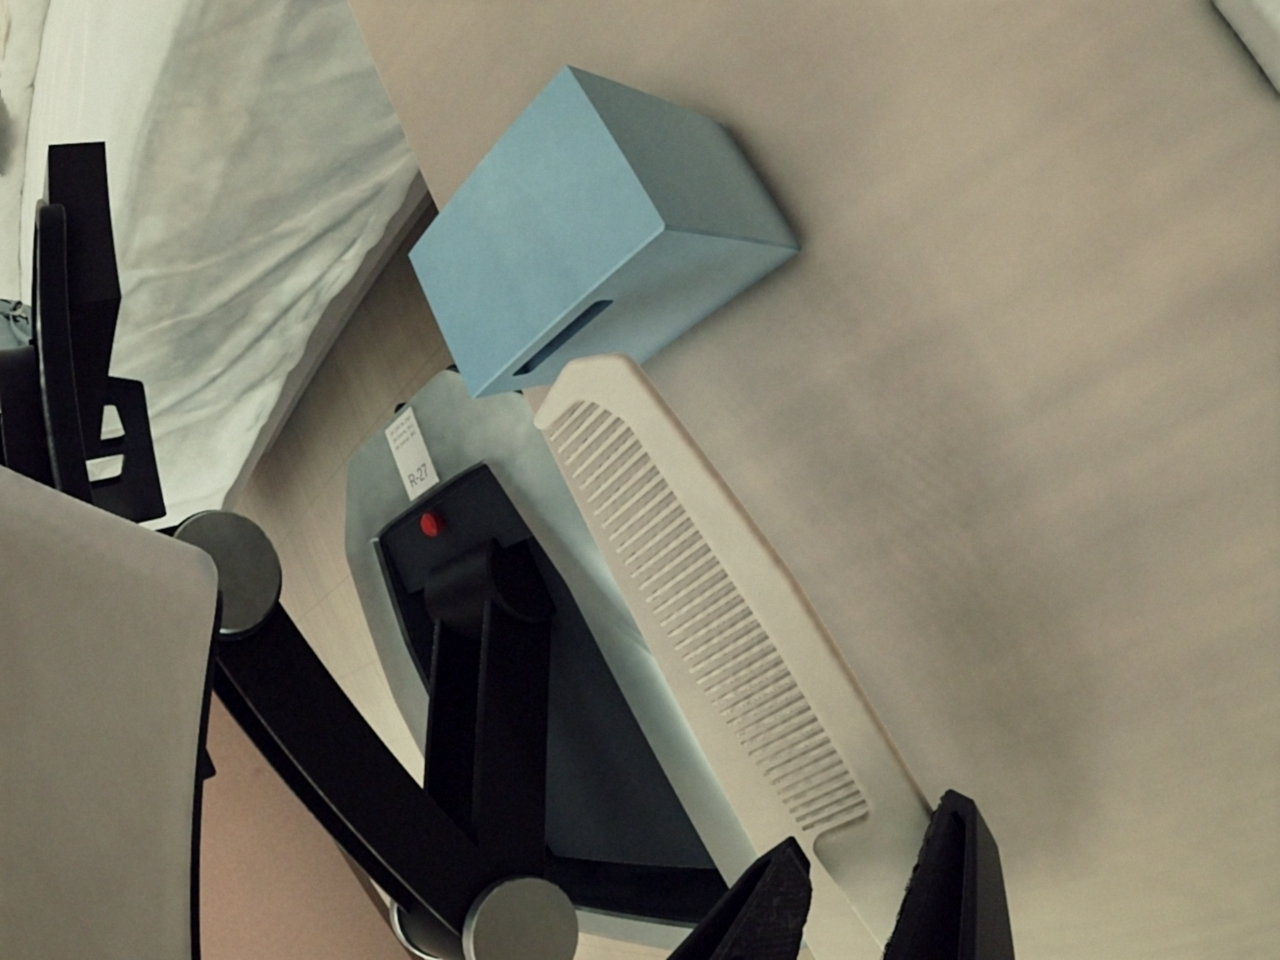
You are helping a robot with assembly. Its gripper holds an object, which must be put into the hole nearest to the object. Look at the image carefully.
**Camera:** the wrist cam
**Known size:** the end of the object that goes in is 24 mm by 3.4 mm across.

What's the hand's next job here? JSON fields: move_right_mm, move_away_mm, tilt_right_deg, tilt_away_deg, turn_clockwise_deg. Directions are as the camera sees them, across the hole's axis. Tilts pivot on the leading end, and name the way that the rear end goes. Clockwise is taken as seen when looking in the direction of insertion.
{"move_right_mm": 0.5, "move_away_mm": 3.7, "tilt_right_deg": -5, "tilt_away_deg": -3, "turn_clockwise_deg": -9}
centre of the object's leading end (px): (569, 363)
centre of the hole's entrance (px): (560, 339)
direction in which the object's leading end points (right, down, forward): [-0.53, -0.85, 0.01]
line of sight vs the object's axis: 77.5 degrees
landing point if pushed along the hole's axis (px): (554, 335)
